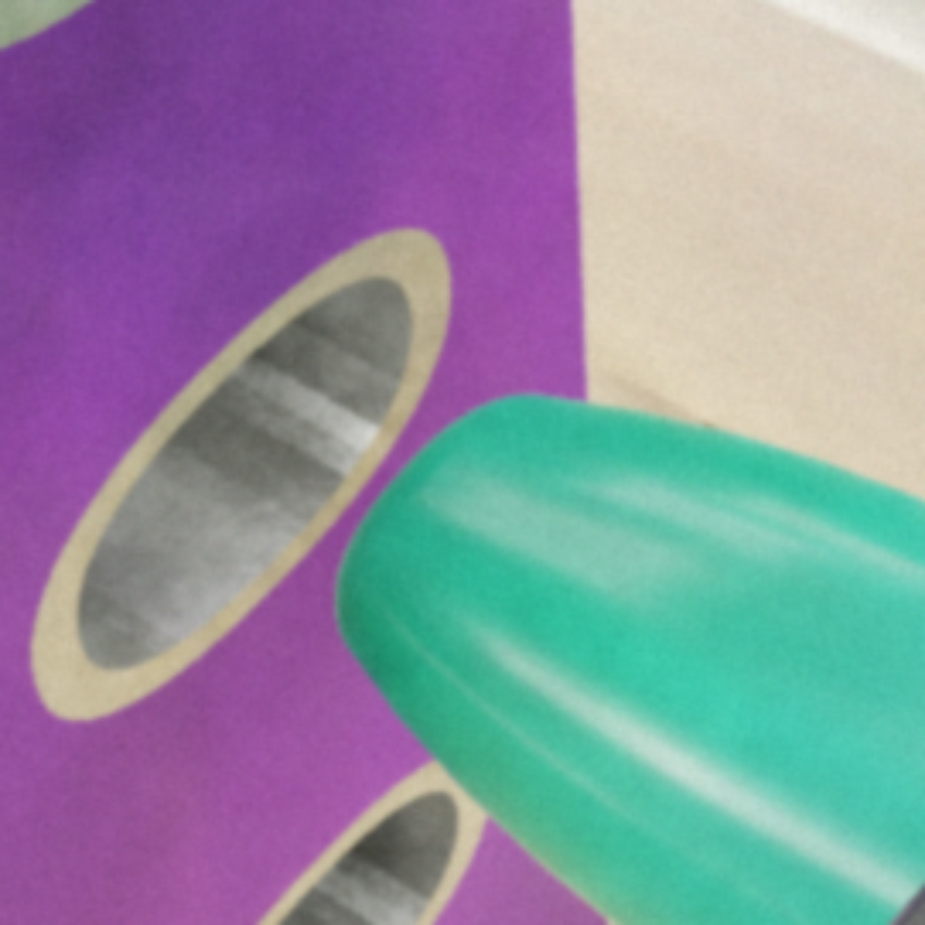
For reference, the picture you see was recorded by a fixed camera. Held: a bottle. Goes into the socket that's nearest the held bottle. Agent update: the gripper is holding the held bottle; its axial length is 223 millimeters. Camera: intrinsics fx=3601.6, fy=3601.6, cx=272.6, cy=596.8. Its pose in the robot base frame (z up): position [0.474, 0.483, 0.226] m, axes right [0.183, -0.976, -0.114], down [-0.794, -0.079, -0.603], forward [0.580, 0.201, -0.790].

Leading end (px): x=408, y=497
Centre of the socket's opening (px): x=250, y=472
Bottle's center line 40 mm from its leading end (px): x=813, y=736
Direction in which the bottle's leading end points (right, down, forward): [-0.78, -0.48, 0.41]
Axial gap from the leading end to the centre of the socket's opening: 15 mm
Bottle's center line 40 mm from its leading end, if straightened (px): x=807, y=727

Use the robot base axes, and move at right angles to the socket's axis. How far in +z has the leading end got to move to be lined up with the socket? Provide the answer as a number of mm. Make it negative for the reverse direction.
-4

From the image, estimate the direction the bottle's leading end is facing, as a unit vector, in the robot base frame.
[0.47, 0.88, 0.06]

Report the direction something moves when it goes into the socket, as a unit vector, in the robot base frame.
[0.49, 0.87, 0.00]

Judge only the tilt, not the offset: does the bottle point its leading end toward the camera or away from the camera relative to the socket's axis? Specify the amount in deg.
Toward, 3°

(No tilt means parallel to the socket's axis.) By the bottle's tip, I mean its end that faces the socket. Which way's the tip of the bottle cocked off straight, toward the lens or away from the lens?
Toward

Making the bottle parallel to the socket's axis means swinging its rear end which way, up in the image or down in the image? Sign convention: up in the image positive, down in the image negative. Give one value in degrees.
0

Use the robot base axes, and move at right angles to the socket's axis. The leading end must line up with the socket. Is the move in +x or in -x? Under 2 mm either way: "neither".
-x

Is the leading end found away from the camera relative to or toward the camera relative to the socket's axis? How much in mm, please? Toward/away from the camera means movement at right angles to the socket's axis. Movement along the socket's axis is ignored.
Toward, 1 mm

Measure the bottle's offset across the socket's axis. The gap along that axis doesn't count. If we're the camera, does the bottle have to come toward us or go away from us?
away from us
